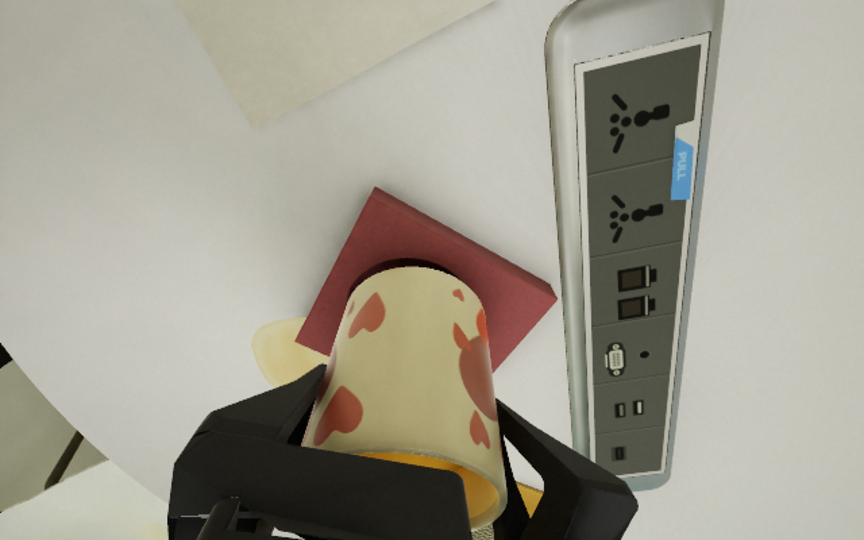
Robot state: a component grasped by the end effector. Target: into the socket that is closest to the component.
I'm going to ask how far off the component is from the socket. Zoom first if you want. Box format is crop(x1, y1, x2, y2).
crop(200, 130, 610, 540)
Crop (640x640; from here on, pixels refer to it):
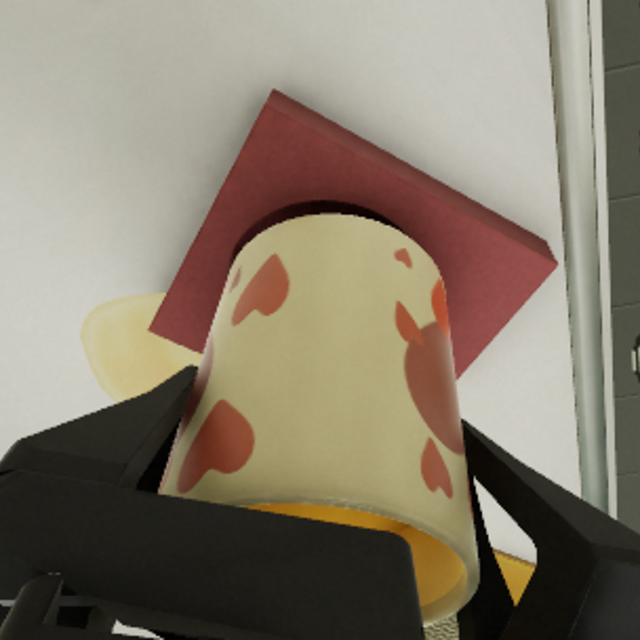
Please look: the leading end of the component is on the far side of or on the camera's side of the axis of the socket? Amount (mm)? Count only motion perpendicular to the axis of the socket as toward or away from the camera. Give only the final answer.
8.2 mm to the camera's side
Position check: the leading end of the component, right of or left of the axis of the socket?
right
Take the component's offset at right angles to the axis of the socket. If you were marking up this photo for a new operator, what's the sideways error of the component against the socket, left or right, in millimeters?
Right, 3.7 mm
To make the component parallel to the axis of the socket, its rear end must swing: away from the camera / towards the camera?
towards
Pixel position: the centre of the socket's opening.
[327, 291]
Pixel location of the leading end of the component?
[336, 294]
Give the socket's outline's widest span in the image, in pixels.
204
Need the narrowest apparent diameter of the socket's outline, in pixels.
167
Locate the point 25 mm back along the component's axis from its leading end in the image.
[331, 347]
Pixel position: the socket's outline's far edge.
[319, 368]
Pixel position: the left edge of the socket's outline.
[225, 280]
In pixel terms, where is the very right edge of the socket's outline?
[427, 302]
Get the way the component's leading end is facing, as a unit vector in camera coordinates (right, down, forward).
[0.03, -0.62, 0.79]
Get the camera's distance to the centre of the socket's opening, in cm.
23.7 cm
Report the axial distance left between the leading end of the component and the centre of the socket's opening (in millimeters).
13.2
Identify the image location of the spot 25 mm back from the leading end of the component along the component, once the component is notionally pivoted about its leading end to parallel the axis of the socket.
[332, 338]
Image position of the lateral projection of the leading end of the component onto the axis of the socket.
[324, 311]
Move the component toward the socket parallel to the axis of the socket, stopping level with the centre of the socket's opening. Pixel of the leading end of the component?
[338, 275]
